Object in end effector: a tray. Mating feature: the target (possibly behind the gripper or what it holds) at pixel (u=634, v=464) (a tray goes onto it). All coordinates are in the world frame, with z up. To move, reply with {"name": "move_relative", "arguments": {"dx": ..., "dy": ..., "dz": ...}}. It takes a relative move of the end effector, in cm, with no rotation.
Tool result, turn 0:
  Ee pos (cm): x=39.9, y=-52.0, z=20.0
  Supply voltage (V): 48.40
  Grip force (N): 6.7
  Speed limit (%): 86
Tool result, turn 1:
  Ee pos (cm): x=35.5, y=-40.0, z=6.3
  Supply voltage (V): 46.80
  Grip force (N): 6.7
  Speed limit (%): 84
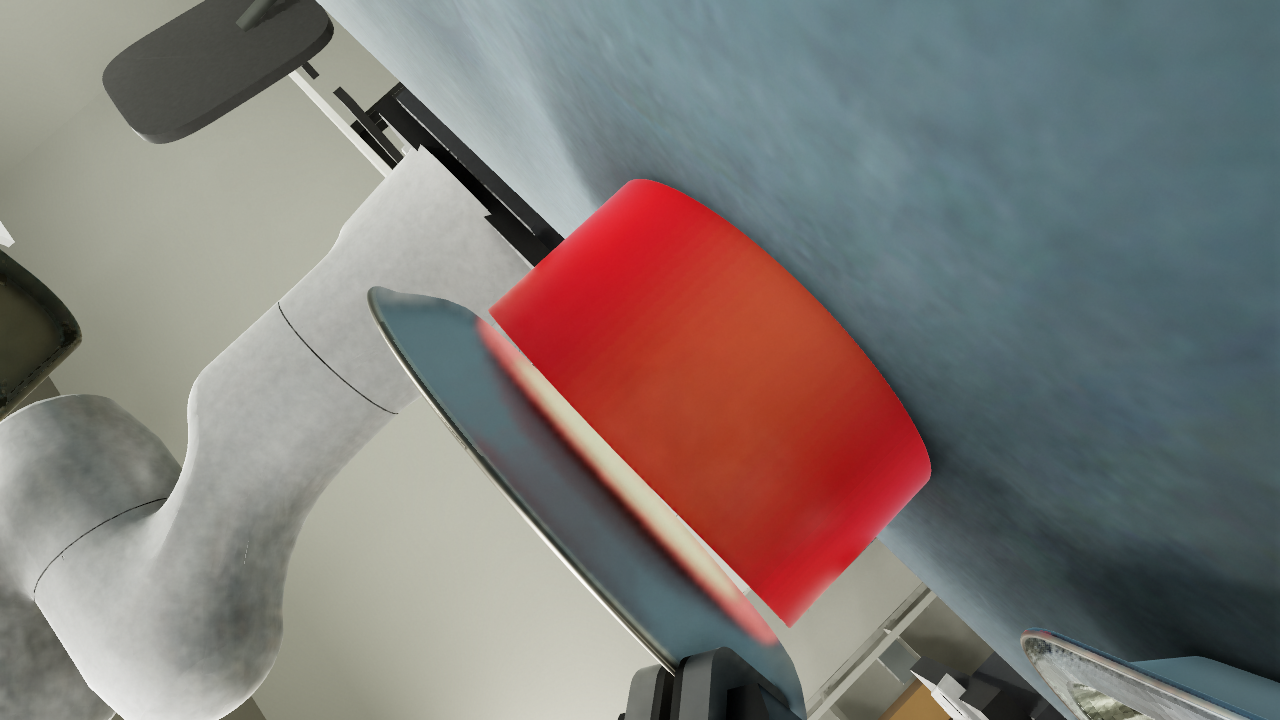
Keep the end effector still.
{"name": "move_relative", "arguments": {"dx": 0.0, "dy": 0.0, "dz": 0.0}}

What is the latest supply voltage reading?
46.80 V
